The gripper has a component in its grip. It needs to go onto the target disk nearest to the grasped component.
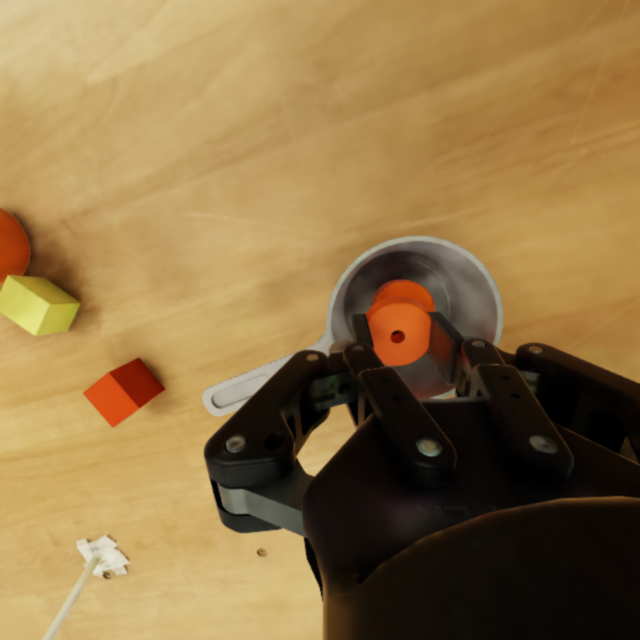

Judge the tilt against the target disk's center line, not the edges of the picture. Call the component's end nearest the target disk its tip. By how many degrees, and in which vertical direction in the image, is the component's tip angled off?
12.0° up

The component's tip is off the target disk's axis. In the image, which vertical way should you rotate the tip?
Down

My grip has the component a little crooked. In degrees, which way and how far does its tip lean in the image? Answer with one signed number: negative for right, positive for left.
5.6°

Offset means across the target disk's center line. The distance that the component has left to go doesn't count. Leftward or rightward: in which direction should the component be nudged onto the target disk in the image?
Rightward

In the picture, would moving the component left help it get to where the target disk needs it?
No

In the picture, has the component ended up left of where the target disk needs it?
Yes

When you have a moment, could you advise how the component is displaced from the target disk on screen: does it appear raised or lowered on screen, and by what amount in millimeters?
Lowered, 4.7 mm

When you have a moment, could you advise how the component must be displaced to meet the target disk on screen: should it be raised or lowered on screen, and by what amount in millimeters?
Raised, 4.7 mm
